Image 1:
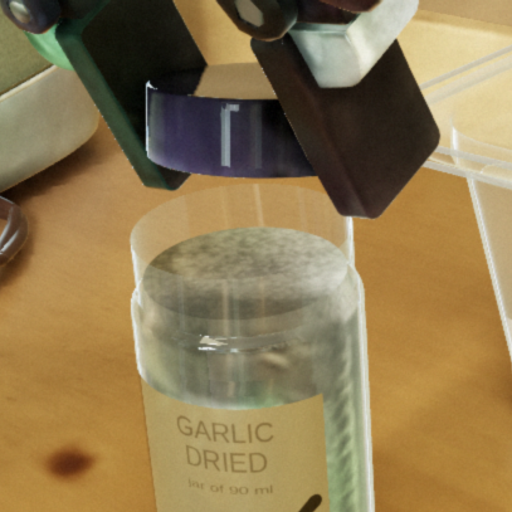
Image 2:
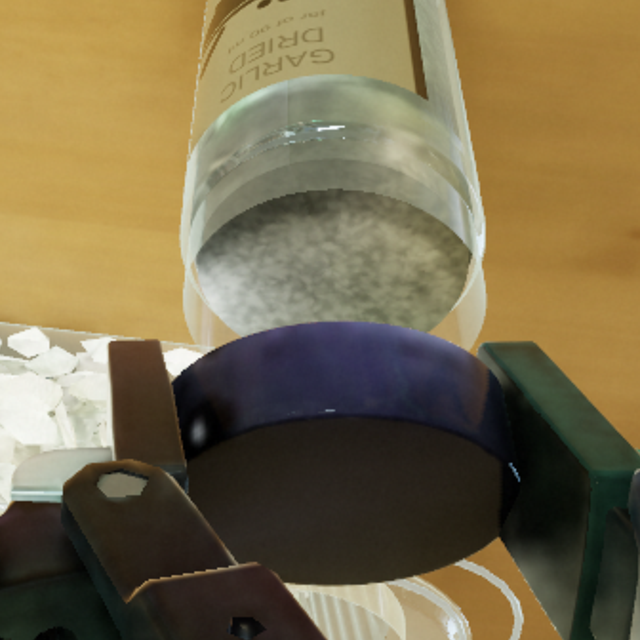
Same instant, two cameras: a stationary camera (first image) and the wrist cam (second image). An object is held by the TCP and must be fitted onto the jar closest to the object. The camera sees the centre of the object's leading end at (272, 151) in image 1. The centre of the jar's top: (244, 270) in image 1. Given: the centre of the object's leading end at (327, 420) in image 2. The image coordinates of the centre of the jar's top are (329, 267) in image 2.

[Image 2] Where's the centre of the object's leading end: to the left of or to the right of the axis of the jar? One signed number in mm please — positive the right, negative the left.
-0.8
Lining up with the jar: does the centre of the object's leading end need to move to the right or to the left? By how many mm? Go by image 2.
right, 0.8 mm
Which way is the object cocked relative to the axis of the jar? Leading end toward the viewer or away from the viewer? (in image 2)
toward
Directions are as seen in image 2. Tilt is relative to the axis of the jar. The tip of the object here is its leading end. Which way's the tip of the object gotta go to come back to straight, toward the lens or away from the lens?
Away
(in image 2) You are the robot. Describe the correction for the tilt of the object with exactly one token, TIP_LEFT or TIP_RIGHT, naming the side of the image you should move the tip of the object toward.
TIP_RIGHT
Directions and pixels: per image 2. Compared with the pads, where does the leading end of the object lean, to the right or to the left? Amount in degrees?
right, 3°
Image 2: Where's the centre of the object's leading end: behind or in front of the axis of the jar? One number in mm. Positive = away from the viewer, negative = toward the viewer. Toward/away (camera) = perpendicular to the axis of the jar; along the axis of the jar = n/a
10.1
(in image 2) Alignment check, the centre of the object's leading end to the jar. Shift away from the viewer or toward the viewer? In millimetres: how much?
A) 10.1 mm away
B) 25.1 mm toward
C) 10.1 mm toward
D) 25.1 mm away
C
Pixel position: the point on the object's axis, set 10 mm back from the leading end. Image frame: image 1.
(272, 95)
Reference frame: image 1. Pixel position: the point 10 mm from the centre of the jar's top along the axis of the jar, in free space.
(240, 220)
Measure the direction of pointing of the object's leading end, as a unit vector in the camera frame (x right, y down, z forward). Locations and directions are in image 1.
[0.03, 0.96, 0.29]
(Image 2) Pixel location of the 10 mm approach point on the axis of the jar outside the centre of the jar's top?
(331, 316)
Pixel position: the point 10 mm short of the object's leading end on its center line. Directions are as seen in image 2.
(334, 488)
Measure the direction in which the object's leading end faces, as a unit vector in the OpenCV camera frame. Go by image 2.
[0.07, -0.76, 0.65]
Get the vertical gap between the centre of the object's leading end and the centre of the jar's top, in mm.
19.2 mm
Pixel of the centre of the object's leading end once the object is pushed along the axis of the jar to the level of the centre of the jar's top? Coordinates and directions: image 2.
(325, 321)
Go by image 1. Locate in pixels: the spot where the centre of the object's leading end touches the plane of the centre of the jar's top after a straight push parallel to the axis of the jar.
(280, 249)
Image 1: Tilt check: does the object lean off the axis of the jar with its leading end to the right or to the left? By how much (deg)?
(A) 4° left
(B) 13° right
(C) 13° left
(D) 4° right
A
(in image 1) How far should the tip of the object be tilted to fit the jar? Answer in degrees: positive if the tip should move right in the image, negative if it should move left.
+4°
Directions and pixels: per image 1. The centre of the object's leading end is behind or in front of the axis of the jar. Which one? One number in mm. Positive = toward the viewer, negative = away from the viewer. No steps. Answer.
-7.6
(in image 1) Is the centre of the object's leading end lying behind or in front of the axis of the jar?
behind
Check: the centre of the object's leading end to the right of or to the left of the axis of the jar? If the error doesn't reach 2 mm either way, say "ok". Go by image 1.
right
